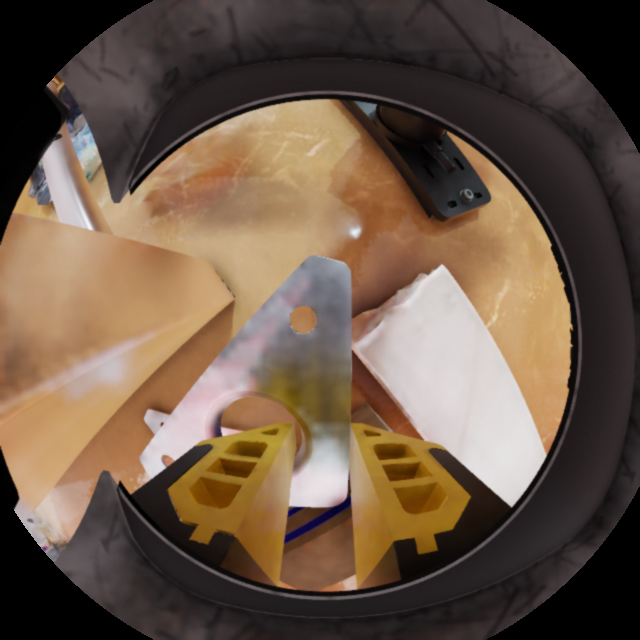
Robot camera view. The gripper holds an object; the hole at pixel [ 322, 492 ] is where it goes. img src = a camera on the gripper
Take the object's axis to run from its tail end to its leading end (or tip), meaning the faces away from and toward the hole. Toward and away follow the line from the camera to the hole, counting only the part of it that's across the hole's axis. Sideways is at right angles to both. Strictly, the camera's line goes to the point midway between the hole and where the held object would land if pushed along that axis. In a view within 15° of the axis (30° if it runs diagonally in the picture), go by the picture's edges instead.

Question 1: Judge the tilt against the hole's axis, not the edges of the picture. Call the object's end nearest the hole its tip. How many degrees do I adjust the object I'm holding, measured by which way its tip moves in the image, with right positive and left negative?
-6°

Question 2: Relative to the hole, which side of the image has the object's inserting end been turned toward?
Right

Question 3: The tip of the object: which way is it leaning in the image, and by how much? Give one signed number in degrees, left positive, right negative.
-6°

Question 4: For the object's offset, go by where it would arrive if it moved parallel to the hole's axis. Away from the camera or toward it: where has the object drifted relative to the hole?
Toward it

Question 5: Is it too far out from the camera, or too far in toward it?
Too far in toward the camera, 25 mm.

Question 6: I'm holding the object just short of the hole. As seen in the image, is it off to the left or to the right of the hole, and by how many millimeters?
To the right, 2 mm

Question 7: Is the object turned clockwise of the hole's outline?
Yes.
